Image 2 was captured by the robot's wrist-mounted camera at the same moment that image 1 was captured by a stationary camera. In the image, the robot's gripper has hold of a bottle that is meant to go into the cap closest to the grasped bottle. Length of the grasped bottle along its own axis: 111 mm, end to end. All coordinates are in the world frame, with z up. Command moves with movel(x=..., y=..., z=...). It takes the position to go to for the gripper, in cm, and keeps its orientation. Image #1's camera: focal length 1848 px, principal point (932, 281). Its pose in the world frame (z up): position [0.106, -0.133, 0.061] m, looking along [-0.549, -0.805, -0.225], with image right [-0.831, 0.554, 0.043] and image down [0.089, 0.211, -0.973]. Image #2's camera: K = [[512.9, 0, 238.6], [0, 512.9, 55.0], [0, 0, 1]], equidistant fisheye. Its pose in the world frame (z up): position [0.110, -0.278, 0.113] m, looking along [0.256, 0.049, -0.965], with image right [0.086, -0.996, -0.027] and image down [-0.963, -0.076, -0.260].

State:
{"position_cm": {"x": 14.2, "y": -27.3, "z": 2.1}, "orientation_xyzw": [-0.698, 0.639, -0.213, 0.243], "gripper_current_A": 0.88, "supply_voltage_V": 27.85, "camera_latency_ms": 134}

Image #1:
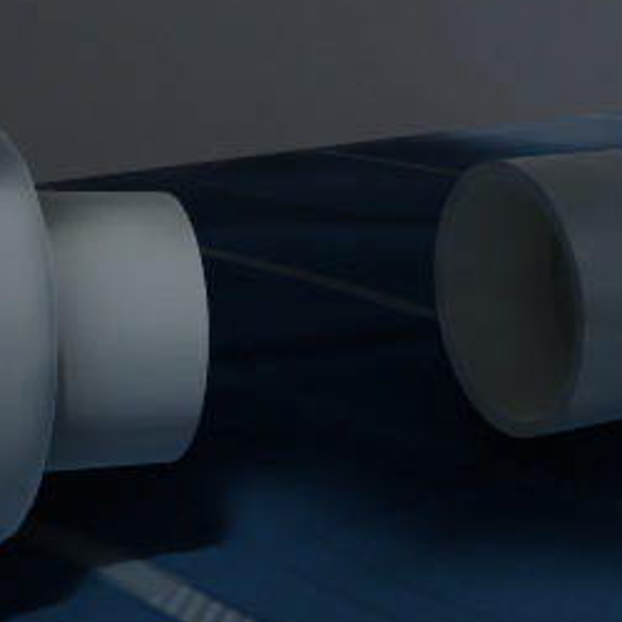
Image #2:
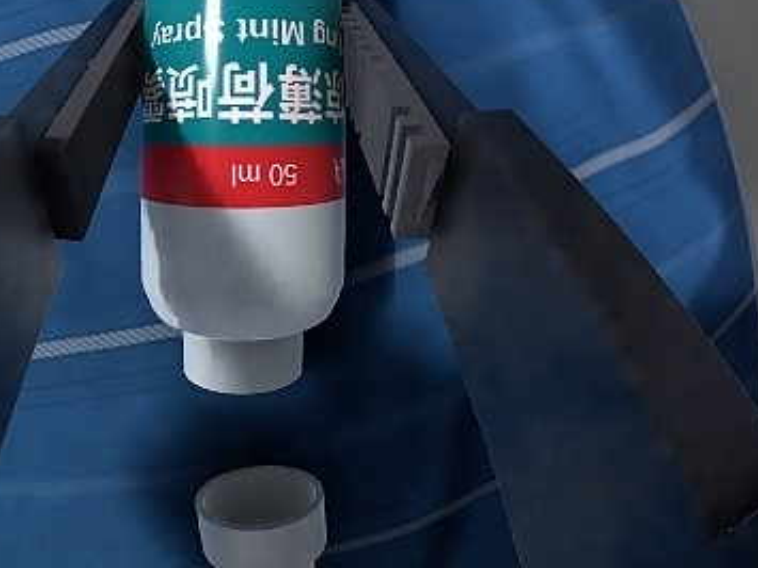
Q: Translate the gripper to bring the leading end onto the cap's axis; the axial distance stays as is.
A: movel(x=14.2, y=-27.3, z=1.9)
